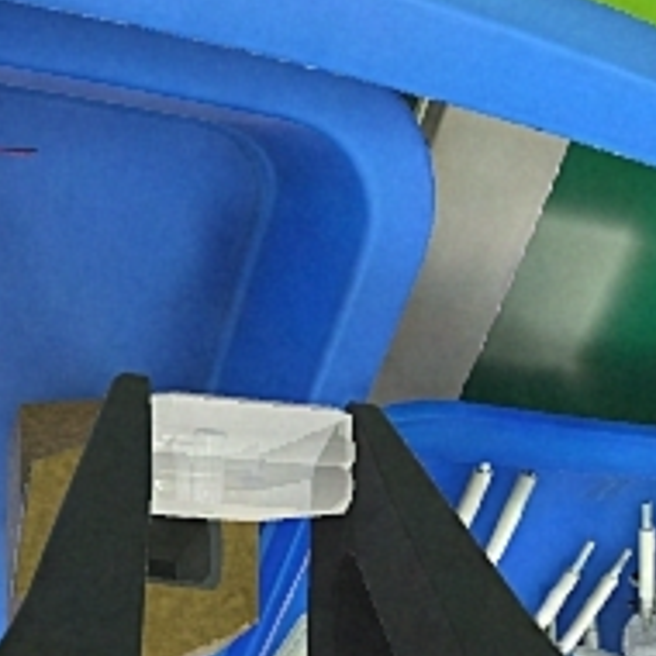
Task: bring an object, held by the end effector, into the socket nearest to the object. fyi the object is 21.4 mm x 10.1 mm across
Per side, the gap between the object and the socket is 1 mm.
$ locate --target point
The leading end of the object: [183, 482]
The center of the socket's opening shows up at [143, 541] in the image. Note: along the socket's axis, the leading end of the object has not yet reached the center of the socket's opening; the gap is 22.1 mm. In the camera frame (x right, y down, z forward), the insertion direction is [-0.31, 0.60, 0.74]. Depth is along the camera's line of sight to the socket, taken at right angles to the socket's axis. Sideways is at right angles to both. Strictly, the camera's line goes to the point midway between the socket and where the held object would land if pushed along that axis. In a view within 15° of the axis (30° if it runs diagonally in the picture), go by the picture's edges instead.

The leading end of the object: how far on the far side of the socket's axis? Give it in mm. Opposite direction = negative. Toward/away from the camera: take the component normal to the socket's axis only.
+2.7
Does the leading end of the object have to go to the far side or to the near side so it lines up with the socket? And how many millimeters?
near side, 2.7 mm
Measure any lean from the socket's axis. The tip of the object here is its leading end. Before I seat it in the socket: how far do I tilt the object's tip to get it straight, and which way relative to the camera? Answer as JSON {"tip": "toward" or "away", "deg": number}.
{"tip": "toward", "deg": 19.3}
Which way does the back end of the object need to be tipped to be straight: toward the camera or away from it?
The back end needs to be tipped away from the camera.
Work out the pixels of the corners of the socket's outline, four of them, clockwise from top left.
[77, 498], [211, 517], [210, 583], [70, 566]
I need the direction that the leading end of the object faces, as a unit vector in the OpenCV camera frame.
[-0.24, 0.32, 0.92]
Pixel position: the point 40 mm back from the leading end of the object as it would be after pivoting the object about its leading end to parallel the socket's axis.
[267, 342]
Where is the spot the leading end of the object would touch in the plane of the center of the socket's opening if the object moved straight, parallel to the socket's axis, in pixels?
[153, 531]
